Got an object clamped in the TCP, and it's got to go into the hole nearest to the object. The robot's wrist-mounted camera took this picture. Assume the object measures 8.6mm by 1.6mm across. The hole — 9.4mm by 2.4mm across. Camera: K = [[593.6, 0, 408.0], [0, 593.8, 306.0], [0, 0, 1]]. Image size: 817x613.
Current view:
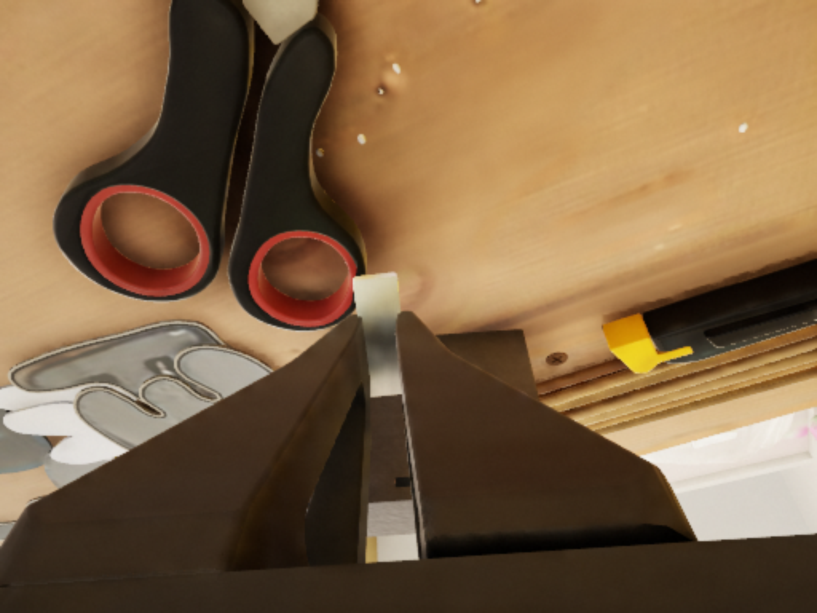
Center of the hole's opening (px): x=414, y=481
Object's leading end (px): x=388, y=393
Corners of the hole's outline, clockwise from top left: x=394, y=477, x=434, y=475, x=434, y=484, x=395, y=487
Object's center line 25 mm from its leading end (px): x=376, y=297
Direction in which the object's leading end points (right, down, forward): [0.08, 0.81, 0.58]
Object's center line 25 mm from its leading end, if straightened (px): x=380, y=318
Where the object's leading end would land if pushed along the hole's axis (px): x=395, y=452
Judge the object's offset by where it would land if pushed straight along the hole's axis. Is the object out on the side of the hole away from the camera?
Yes
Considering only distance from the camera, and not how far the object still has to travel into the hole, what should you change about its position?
Move it closer to the camera
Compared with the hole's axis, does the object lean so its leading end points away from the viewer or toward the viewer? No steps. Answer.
Toward
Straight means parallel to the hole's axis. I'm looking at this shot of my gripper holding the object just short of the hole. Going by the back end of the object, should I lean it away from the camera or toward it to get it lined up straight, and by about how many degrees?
Toward the camera, 14°
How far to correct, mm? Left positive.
-4 mm
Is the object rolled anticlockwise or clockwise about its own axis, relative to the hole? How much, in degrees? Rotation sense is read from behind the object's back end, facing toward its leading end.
Clockwise, 1°
